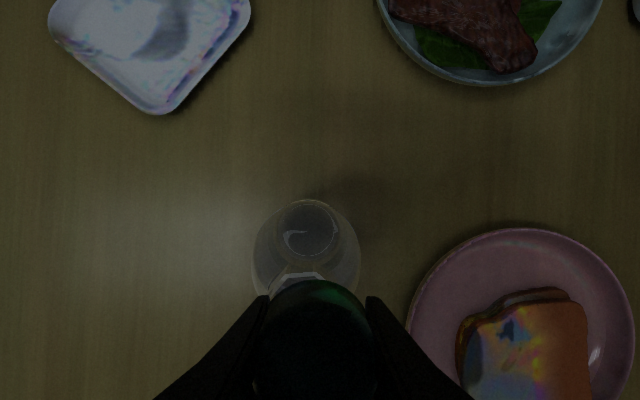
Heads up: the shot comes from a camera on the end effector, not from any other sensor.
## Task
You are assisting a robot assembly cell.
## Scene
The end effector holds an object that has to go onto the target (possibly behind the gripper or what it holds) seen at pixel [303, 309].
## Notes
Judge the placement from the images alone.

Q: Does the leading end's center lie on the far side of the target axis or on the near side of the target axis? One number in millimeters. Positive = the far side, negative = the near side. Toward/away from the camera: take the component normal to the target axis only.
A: 3.5
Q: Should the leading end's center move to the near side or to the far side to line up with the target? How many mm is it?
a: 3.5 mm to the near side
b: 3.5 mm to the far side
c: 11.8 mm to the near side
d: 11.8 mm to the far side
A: a
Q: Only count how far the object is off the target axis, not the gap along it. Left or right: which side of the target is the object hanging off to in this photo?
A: right
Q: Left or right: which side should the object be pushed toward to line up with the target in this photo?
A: left
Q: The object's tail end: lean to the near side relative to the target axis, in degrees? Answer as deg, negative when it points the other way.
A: 1
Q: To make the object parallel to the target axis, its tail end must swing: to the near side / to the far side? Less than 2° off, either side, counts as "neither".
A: neither
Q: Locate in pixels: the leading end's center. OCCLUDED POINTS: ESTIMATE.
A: (315, 335)
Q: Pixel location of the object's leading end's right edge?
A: (371, 335)
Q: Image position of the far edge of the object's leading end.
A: (314, 392)
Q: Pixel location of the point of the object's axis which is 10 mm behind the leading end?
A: (315, 352)
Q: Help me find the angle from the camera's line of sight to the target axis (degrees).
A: 20
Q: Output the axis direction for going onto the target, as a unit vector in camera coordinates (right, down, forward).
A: [-0.03, -0.02, 1.00]
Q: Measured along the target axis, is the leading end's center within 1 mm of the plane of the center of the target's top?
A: No
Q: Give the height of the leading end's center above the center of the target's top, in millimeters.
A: 11.2
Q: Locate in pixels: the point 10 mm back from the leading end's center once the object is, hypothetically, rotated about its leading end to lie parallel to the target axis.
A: (315, 352)
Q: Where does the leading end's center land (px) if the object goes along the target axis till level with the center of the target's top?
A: (314, 320)
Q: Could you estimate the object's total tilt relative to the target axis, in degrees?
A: 1
